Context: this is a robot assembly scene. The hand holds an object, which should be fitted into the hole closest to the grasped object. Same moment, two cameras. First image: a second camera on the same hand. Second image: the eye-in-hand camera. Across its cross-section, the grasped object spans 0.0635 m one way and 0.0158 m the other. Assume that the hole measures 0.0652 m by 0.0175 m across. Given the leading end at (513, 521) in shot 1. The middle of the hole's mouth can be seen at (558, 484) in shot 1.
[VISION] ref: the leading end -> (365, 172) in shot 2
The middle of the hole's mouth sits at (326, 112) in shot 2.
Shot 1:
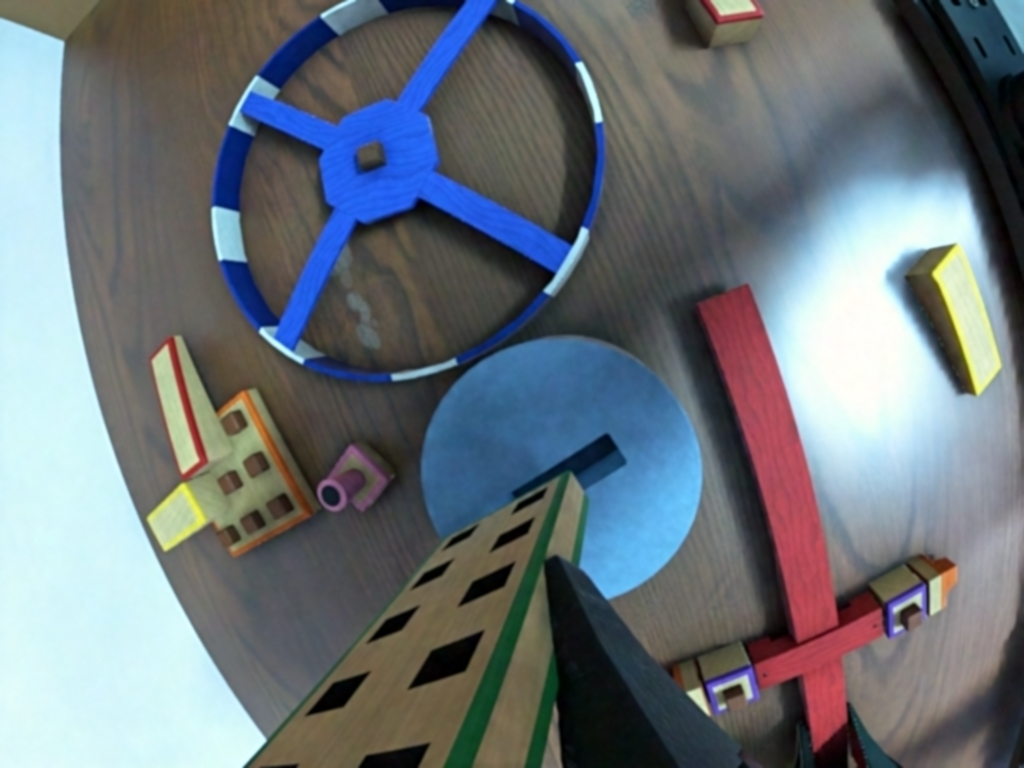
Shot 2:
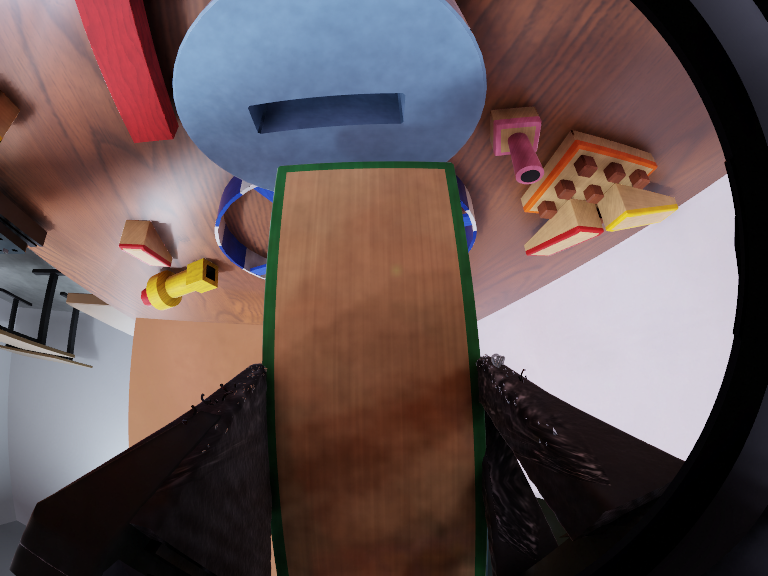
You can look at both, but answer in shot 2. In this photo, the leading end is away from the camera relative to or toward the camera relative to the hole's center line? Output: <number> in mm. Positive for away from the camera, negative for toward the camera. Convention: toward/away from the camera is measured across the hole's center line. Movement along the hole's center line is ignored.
2
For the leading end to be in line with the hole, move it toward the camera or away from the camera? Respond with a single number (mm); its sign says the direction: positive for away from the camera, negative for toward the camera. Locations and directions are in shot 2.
-2
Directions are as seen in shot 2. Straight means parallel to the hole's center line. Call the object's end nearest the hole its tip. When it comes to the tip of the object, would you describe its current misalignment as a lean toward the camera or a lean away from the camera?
Toward
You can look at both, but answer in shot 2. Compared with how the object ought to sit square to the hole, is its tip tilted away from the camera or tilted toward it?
Toward it
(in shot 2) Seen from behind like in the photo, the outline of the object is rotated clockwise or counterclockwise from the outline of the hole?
clockwise
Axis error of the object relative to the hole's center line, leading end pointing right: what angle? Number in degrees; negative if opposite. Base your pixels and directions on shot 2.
0
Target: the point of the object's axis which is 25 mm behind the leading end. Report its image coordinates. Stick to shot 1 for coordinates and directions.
(500, 546)
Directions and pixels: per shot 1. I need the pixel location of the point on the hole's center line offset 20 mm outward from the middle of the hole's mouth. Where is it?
(554, 500)
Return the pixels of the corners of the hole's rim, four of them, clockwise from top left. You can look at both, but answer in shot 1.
(491, 504), (607, 431), (628, 463), (512, 532)
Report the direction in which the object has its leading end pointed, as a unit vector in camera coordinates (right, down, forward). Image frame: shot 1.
[0.20, -0.10, 0.98]
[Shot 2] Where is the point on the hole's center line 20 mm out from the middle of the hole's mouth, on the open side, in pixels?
(323, 145)
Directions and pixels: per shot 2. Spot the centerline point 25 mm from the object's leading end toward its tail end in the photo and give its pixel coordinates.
(367, 232)
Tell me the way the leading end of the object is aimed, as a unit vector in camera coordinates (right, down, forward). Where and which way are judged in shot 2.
[-0.04, -0.96, 0.29]
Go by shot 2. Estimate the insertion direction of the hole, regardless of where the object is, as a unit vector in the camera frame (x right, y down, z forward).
[-0.04, -0.94, 0.33]
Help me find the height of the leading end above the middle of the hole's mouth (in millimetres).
32
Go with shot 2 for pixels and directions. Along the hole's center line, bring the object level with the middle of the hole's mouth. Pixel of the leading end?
(364, 116)
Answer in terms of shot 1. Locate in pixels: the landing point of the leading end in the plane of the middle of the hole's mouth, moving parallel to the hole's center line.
(524, 494)
